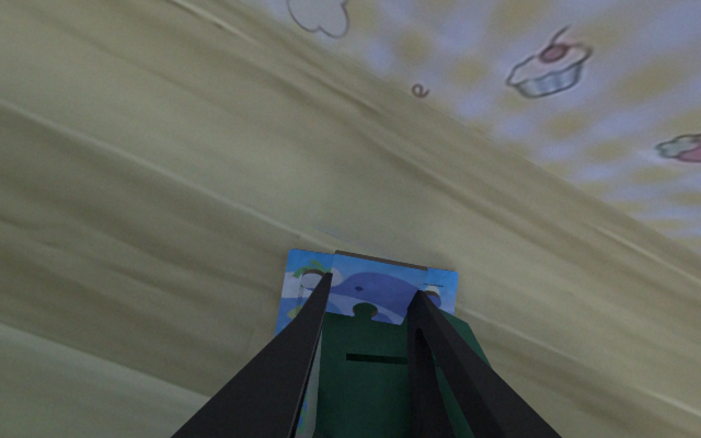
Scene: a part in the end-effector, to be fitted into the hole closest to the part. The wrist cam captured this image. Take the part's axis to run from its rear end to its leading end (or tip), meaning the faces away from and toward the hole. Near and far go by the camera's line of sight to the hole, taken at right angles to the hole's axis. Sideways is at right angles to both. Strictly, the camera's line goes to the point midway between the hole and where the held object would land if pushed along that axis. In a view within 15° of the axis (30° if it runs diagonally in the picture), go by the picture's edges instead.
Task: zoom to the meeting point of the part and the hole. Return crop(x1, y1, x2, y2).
crop(170, 58, 550, 438)
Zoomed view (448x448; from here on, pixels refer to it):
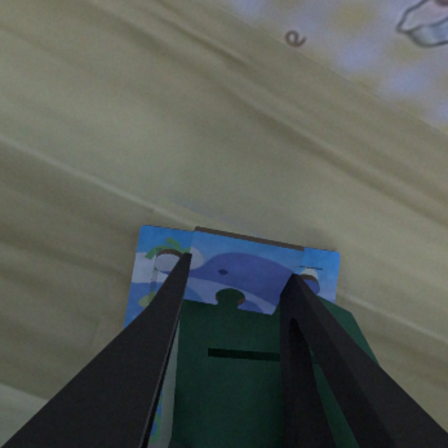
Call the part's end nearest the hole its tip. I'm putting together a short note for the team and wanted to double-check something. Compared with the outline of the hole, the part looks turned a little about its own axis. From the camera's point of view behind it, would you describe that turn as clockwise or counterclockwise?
Clockwise
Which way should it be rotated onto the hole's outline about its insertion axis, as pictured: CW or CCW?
CCW
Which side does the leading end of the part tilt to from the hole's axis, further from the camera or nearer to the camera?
further
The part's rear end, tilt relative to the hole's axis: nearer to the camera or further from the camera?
nearer
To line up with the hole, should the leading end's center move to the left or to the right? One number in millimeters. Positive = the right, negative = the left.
30.2
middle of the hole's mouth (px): [285, 357]
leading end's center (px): [227, 303]
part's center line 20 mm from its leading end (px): [237, 274]
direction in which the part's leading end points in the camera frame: [-0.18, 0.81, 0.55]
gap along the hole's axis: 11.0 mm
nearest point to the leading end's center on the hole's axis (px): [294, 342]
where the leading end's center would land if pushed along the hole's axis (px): [221, 319]
